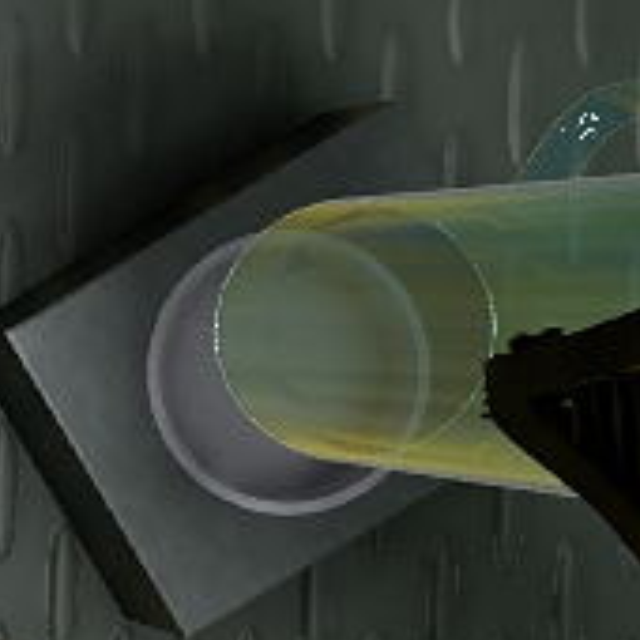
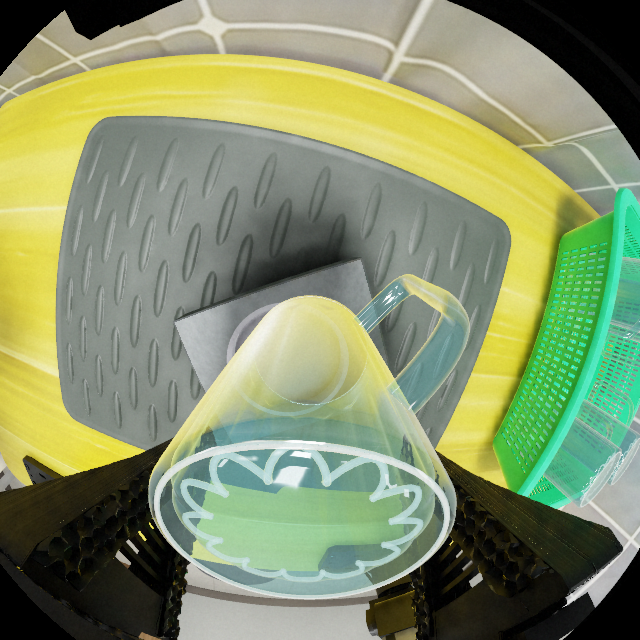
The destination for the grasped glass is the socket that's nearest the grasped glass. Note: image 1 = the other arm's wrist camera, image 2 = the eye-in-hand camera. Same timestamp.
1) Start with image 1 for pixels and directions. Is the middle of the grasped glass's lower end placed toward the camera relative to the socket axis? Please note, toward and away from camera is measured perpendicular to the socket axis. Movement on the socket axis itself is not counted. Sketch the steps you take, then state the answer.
Image 1: leading end at (353, 330), socket at (289, 371)
Image 2: leading end at (310, 354), socket at (287, 363)
Let g be the gap along the axis, d the offset away from image 1's camera, and s the offset downward in image 1
s ≈ -12.6 mm
In image 1 it looks 13.7 mm out along the axis: 0.64 g + 0.77 d + 0.02 s = 13.7
In image 2 it looks 14.6 mm across the axis (right is positive): 0.97 d - 0.24 s = 14.6
Solving: g = 7.4 mm, d = 11.9 mm
Final answer: no
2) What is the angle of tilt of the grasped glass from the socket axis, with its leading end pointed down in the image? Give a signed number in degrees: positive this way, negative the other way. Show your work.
Leading end at (353, 330)
50 mm back along its center line: (508, 335)
If it were straight, that would be at (529, 332)
The difference has a component of 4.1 px down in the image
At about 4.04 px/mm, that's 4.1 / 4.04 = 1.0 mm
Its rear end leans asin(1.0 / 50) = 1° that way, so its leading end points up in the image
Final answer: -1
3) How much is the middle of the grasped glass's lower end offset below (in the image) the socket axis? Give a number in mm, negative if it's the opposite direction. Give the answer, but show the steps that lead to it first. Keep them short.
Leading end at (353, 330), socket at (289, 371)
Gap along the axis ≈ 7.4 mm
Pushed straight in, it lands at (330, 330)
Its miss has a component of 43.0 px up in the image
Scale that way ≈ 3.41 px/mm
Offset = 43.0 / 3.41 = 12.6 mm
Final answer: -12.6
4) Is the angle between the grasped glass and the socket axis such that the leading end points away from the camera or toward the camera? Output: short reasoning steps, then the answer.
If it were straight, the grasped glass would be seen about 41° from end-on
It's seen about 36° from end-on
Its rear end leans 41 - 36 = 5° toward the camera, so its leading end points away from the camera
Final answer: away
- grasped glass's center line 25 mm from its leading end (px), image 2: (309, 369)
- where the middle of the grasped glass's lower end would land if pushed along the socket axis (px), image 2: (309, 350)
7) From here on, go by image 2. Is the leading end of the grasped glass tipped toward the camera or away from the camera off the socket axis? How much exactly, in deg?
away, 1°
